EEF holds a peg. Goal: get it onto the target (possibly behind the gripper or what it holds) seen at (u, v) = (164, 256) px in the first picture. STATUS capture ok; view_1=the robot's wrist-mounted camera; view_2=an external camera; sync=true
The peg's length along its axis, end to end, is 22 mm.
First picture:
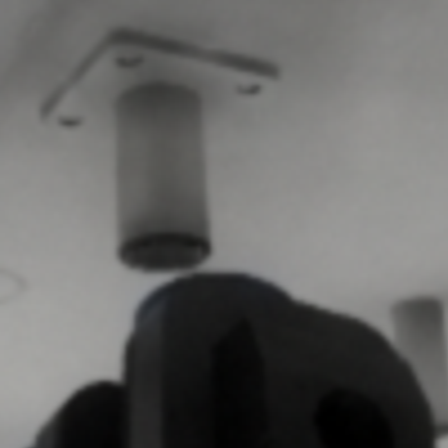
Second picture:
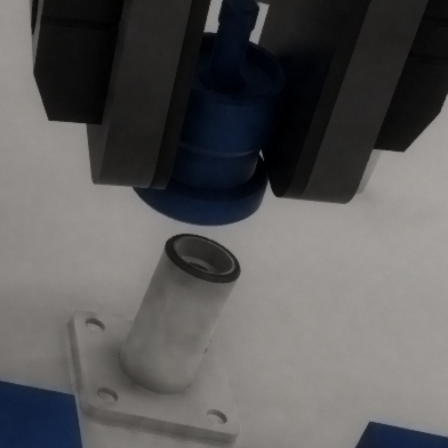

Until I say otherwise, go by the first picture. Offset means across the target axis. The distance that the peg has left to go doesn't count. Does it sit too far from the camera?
No.
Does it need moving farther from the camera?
Yes.
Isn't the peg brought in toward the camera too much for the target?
Yes
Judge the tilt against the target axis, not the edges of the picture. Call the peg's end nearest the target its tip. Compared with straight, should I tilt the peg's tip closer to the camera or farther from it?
Closer to the camera.
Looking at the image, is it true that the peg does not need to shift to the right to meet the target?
Yes
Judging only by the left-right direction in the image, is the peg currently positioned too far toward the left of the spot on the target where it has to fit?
No
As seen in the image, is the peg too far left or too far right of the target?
Too far right
